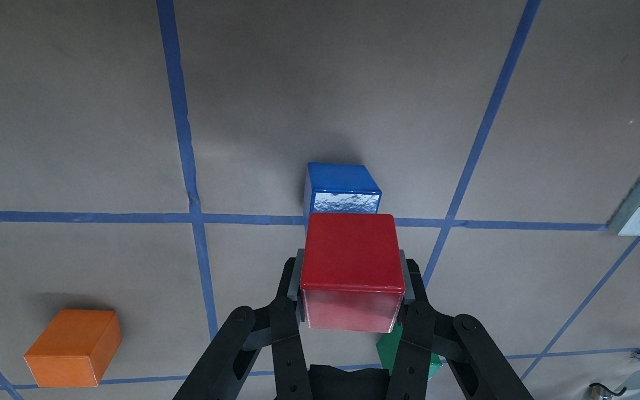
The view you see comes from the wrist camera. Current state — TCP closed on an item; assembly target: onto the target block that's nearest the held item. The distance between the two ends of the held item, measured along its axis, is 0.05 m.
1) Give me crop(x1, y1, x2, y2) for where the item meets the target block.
crop(220, 120, 440, 340)
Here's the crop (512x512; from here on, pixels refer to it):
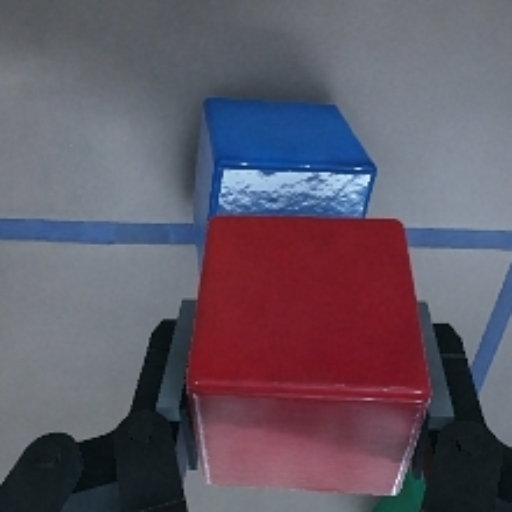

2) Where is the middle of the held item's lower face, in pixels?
x=302, y=273

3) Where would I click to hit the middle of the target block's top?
x=287, y=234

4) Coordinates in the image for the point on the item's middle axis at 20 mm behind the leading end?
x=302, y=335

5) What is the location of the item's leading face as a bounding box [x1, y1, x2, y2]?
[209, 210, 403, 327]

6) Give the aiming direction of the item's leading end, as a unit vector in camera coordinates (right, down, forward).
[0.07, -0.68, 0.73]

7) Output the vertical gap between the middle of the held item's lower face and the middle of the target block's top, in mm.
22

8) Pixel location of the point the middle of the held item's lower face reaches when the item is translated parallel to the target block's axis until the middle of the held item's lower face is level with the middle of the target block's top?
x=287, y=229

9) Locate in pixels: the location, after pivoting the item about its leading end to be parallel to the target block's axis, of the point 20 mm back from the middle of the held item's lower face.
x=318, y=322

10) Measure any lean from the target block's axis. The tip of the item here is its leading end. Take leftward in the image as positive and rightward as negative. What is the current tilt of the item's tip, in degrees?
-14°

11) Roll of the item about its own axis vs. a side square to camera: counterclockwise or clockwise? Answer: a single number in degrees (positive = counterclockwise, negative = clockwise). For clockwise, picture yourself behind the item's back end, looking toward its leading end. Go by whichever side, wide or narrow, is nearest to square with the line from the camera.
-2

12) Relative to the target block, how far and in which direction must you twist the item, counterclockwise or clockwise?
Twist it 9° clockwise.

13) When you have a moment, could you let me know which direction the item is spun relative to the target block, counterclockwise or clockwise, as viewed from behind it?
Counterclockwise

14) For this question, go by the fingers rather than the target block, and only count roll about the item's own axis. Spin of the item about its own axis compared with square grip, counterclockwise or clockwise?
clockwise

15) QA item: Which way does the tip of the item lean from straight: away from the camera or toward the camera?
The tip leans 10° toward the camera.

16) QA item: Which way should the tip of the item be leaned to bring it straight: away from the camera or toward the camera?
The tip should be leaned 10° away from the camera.
